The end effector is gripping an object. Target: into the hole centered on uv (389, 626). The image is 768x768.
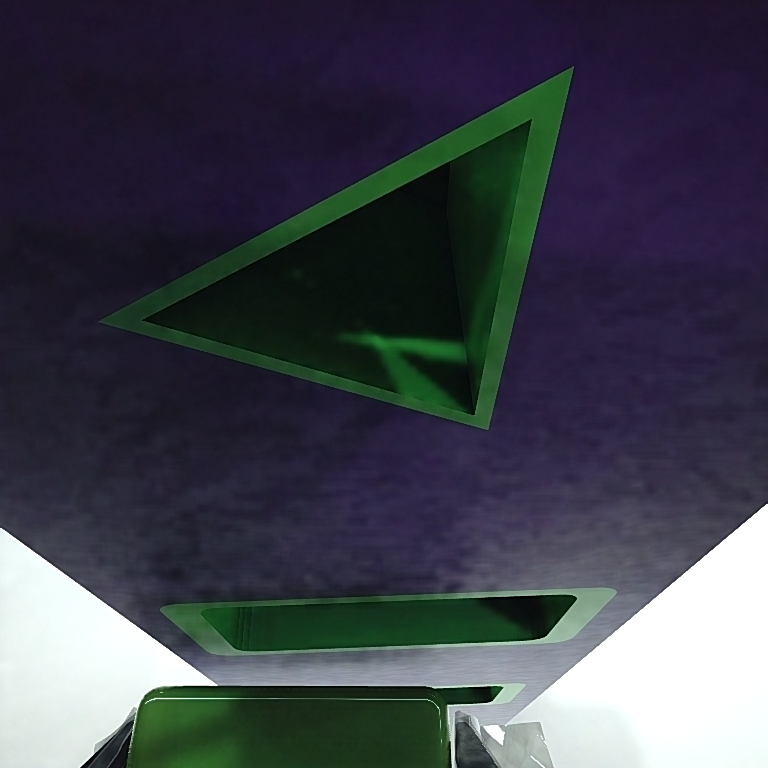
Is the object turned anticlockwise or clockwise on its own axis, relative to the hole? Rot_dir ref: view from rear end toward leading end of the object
clockwise
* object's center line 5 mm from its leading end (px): (297, 730)

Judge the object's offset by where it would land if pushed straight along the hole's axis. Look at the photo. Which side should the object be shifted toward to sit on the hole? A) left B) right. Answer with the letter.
B
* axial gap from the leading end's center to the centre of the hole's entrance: 4.8 mm

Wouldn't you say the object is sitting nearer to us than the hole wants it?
No
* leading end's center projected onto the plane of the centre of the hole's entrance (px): (301, 660)
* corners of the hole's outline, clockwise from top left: (195, 608), (581, 593), (543, 640), (237, 652)

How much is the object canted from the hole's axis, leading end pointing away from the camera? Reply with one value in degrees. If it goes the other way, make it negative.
-2

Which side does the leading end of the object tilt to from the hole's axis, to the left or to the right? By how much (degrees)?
right, 2 degrees
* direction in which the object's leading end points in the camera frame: [0.00, -0.83, 0.55]
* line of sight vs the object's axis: 83 degrees
